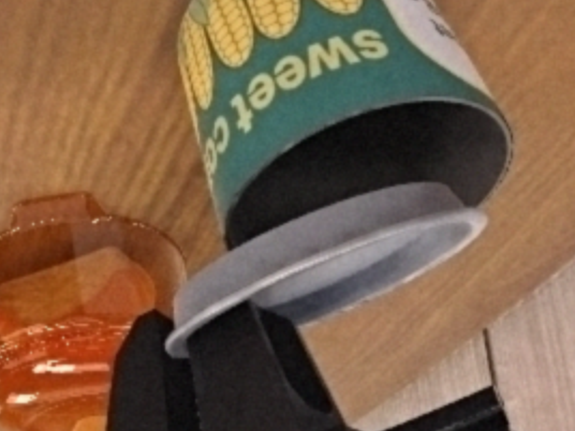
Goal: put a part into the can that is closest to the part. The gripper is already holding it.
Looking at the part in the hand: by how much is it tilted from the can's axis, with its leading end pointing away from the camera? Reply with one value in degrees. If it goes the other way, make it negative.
-15
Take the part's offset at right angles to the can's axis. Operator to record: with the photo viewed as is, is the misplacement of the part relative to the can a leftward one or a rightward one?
Leftward
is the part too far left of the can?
yes
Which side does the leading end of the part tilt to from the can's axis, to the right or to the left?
left
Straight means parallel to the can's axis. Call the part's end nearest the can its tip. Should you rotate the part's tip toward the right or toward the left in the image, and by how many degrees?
Toward the right, 3°
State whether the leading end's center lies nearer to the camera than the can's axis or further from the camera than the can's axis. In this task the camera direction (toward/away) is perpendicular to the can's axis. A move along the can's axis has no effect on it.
nearer
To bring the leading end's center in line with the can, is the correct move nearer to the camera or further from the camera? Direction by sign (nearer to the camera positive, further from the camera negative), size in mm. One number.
-5.1
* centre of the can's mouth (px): [373, 201]
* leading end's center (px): [314, 254]
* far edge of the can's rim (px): [389, 261]
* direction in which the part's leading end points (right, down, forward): [-0.36, -0.88, 0.30]
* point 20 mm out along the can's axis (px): [406, 282]
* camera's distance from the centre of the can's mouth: 14.3 cm
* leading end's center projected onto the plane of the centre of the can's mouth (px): [301, 214]
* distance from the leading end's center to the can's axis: 15.8 mm
